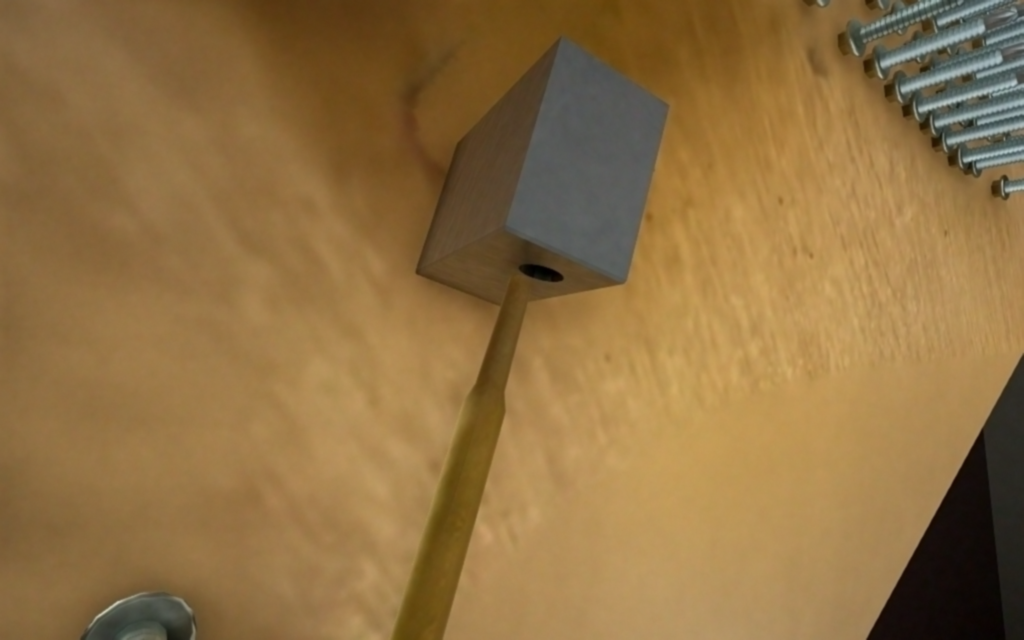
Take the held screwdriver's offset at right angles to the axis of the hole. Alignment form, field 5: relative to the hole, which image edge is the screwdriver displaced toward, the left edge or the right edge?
Left edge

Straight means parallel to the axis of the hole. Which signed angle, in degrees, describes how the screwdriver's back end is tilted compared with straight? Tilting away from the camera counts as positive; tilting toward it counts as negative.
-5°
